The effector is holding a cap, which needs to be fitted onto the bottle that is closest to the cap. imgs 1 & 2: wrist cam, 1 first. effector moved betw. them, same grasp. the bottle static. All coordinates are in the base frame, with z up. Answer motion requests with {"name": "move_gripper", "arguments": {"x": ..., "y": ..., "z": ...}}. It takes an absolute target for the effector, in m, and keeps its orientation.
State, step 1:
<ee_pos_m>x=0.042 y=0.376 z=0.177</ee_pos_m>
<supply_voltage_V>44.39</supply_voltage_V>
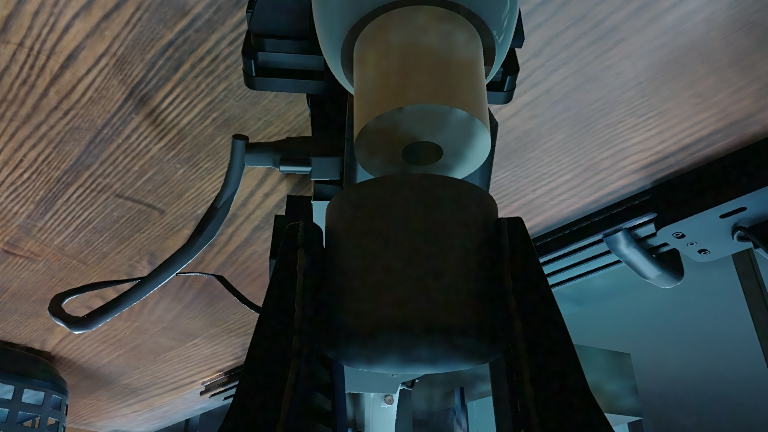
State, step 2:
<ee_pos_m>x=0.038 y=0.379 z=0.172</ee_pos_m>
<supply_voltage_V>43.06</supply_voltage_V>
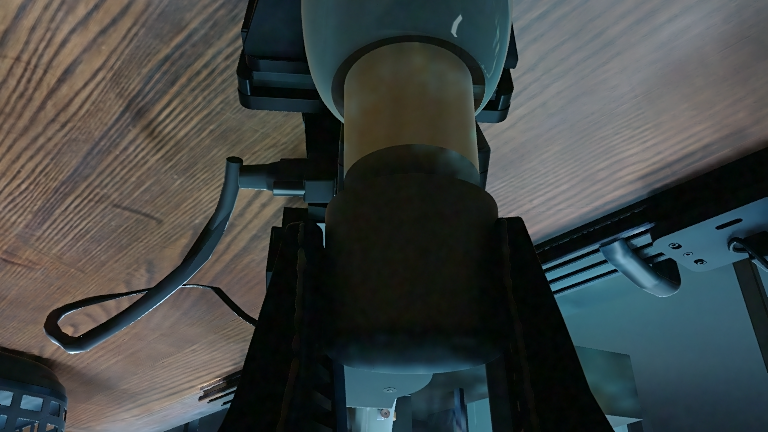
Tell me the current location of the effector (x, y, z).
x=0.038 y=0.379 z=0.172
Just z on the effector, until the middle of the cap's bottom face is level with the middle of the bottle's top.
{"name": "move_gripper", "arguments": {"x": 0.038, "y": 0.379, "z": 0.166}}
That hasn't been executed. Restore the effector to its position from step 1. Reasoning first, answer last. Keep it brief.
Now at x=0.038 y=0.379 z=0.172
Move by x=0.004 y=-0.003 z=0.005
x: 0.038 + 0.004 = 0.042
y: 0.379 - 0.003 = 0.376
z: 0.172 + 0.005 = 0.177
Final answer: {"name": "move_gripper", "arguments": {"x": 0.042, "y": 0.376, "z": 0.177}}
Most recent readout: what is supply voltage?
43.06 V
